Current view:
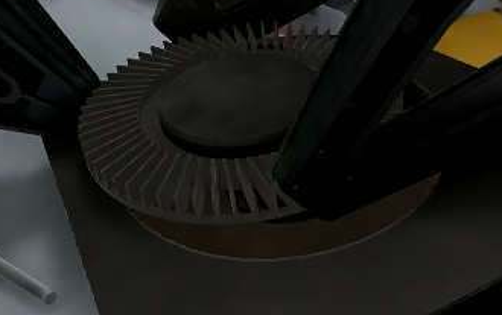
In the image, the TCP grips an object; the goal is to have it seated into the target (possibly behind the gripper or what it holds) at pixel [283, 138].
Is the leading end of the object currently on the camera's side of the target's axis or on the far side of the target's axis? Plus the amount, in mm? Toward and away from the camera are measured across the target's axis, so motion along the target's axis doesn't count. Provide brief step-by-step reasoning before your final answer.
Bottom at (245, 117), target at (283, 138)
Gap along the axis ≈ 2.2 mm
Pushed straight in, it lands at (247, 126)
Its miss has a component of 17.2 px away from the camera
Scale that way ≈ 3.15 px/mm
Offset = 17.2 / 3.15 = 5.5 mm
So: 5.5 mm to the far side
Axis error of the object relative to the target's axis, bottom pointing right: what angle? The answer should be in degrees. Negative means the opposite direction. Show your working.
Bottom at (245, 117)
10 mm back along its center line: (237, 70)
If it were straight, that would be at (236, 71)
The difference has a component of 0.9 px right
At about 5.64 px/mm, that's 0.9 / 5.64 = 0.2 mm
Its tail end leans asin(0.2 / 10) = 1° that way, so its bottom points left
So: -1
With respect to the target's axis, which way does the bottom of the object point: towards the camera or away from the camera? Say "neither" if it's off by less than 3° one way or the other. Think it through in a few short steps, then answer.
If it were straight, the object would be seen about 56° from end-on
It's seen about 57° from end-on
Its tail end leans 57 - 56 = 1° away from the camera, so its bottom points towards the camera
So: neither
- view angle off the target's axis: 53°
